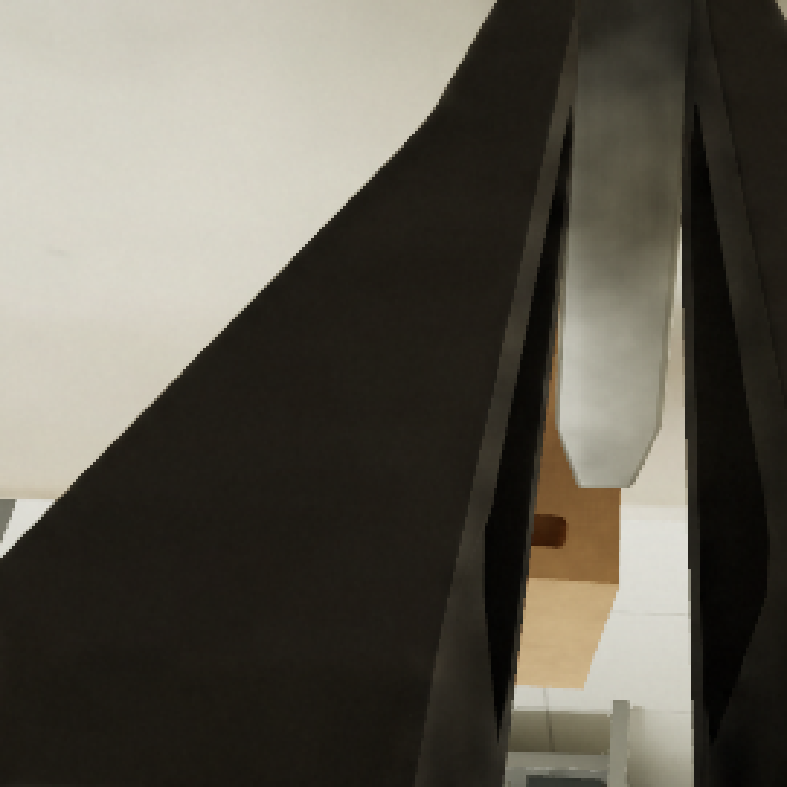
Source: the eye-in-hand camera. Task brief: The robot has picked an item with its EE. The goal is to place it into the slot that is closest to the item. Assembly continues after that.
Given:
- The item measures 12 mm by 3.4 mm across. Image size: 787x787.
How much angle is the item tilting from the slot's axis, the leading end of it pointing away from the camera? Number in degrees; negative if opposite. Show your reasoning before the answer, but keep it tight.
Leading end at [604, 479]
50 mm back along its center line: [626, 140]
If it were straight, that would be at [682, 220]
The difference has a component of 72.7 px away from the camera
At about 8.4 px/mm, that's 72.7 / 8.4 = 8.7 mm
Its tail end leans asin(8.7 / 50) = 10° that way, so its leading end points towards the camera
Final answer: -10
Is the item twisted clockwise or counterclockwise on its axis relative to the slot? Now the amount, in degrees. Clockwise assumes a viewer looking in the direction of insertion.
counterclockwise, 1 deg
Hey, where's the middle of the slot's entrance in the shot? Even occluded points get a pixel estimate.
[515, 528]
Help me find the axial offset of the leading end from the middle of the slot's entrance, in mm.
16.0 mm
